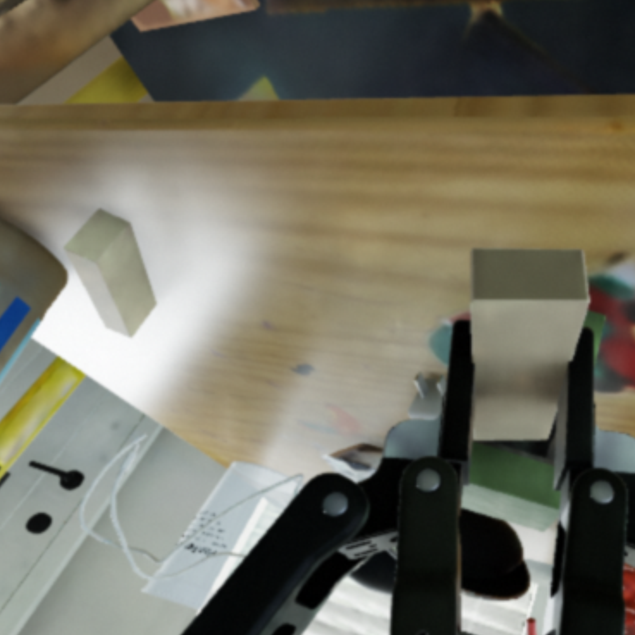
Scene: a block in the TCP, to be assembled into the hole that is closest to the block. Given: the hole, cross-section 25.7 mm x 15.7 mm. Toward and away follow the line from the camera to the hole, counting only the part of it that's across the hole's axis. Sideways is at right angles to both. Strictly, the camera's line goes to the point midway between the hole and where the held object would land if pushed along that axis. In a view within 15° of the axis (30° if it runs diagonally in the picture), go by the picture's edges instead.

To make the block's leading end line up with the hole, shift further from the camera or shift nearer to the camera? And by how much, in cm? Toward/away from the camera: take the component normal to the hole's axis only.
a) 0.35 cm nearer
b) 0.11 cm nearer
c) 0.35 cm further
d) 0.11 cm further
c
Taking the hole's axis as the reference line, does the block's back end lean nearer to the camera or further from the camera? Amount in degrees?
2° nearer
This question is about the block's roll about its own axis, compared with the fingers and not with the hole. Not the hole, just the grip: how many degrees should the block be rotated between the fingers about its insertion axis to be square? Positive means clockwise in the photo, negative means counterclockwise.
5°
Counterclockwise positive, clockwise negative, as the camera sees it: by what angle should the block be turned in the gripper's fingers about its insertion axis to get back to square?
-5°
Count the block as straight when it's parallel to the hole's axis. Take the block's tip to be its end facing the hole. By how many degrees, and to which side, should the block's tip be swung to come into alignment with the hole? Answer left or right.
6 degrees, left
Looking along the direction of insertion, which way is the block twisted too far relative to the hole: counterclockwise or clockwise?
counterclockwise
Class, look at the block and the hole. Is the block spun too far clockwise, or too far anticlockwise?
anticlockwise
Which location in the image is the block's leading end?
[510, 420]
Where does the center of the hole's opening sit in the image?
[523, 429]
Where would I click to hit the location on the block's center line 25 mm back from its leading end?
[514, 385]
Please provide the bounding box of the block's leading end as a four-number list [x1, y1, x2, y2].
[473, 400, 548, 441]
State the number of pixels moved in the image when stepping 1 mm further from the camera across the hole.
2.6
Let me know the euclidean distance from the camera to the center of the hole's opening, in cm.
19.2 cm
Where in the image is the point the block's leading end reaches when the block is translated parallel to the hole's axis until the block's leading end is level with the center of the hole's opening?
[506, 431]
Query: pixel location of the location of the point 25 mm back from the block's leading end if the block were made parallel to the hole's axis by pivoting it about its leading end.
[524, 385]
